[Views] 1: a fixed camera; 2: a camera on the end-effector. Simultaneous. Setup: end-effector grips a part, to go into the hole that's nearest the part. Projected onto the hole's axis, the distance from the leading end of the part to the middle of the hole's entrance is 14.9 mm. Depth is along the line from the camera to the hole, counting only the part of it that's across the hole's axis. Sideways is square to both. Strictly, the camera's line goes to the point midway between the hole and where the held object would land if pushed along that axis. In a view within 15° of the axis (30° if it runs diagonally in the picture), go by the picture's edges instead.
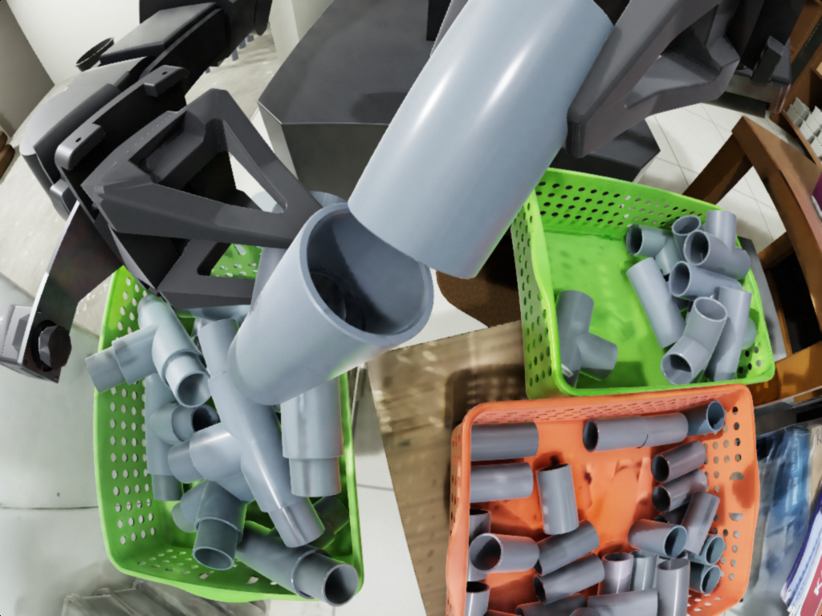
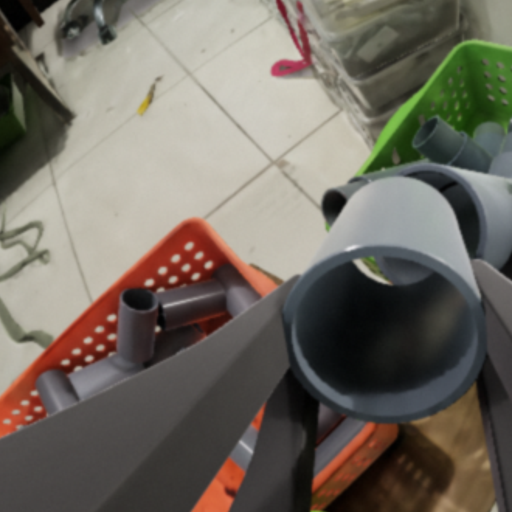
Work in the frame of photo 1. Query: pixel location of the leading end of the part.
(413, 235)
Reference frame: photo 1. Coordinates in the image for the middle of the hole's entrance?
(373, 267)
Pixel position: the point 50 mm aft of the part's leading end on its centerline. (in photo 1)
(538, 36)
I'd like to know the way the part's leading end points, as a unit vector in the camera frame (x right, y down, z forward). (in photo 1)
[-0.49, 0.77, 0.40]
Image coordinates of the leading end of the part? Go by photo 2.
(397, 235)
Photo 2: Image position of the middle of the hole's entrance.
(424, 230)
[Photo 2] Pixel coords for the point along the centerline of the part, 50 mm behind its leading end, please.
(386, 324)
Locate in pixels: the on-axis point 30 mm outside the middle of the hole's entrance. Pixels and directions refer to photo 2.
(366, 234)
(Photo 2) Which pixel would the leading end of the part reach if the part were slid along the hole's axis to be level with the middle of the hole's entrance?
(423, 233)
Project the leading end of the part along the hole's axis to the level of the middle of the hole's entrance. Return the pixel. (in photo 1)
(376, 267)
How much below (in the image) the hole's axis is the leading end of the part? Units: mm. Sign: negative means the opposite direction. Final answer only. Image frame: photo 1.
0.5
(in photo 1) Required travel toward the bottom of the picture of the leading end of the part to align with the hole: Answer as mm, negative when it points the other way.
-0.5
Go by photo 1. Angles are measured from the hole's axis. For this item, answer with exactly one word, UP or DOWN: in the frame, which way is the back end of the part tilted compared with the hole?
UP
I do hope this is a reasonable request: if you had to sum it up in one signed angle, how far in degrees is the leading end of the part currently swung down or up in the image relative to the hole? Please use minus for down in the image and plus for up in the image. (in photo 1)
-19°
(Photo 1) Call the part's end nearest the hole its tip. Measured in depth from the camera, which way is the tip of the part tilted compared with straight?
Toward the camera
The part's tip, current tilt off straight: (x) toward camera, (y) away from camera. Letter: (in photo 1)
x
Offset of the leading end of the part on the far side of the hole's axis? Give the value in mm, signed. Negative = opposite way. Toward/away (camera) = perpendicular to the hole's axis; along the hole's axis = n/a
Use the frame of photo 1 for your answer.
0.7
